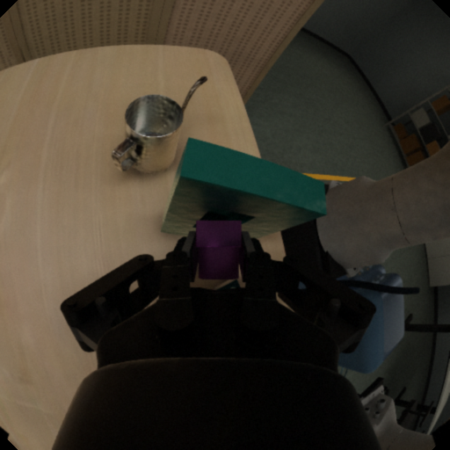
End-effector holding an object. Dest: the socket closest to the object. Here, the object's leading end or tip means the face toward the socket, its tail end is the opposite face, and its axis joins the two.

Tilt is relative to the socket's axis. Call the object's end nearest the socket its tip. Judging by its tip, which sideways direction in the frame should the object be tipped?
Right
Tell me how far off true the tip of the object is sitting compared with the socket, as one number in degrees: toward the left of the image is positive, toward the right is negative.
6°
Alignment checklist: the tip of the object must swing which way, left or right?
right
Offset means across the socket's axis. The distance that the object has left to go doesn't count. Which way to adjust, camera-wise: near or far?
Far.
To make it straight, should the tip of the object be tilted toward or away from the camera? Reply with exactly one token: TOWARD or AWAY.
AWAY
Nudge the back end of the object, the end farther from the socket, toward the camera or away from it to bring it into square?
Toward the camera
